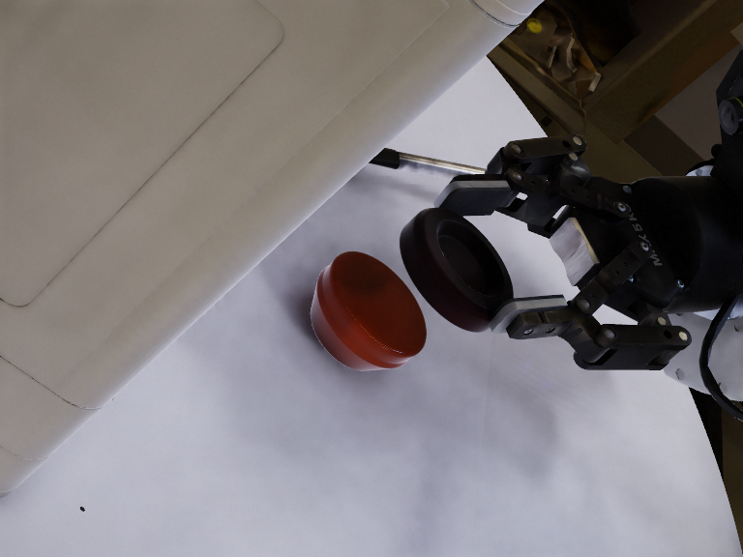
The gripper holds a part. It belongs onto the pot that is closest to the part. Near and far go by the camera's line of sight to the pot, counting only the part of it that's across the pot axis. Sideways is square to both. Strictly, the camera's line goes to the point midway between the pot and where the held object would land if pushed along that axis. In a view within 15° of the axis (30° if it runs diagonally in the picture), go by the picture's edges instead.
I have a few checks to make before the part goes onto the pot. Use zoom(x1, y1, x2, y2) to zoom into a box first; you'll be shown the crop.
zoom(290, 160, 570, 440)
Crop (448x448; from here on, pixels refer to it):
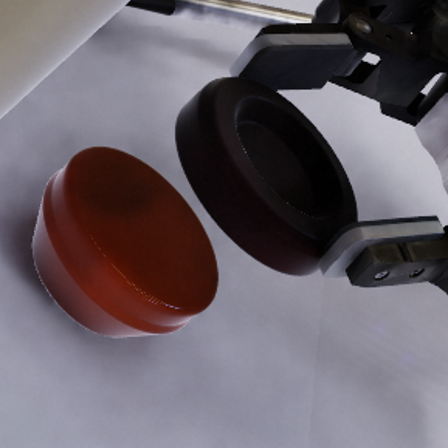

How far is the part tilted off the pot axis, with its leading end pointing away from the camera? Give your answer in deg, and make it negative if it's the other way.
-1

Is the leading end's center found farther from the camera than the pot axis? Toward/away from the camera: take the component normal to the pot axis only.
no

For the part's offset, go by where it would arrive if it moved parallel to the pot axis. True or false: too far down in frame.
True
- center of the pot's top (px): (146, 226)
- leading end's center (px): (250, 188)
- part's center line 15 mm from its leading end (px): (284, 161)
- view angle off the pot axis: 59 degrees
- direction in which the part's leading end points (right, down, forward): [-0.67, 0.55, 0.50]
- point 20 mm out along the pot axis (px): (187, 191)
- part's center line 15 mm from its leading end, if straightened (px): (283, 161)
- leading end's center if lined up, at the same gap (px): (233, 153)
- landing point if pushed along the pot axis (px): (161, 261)
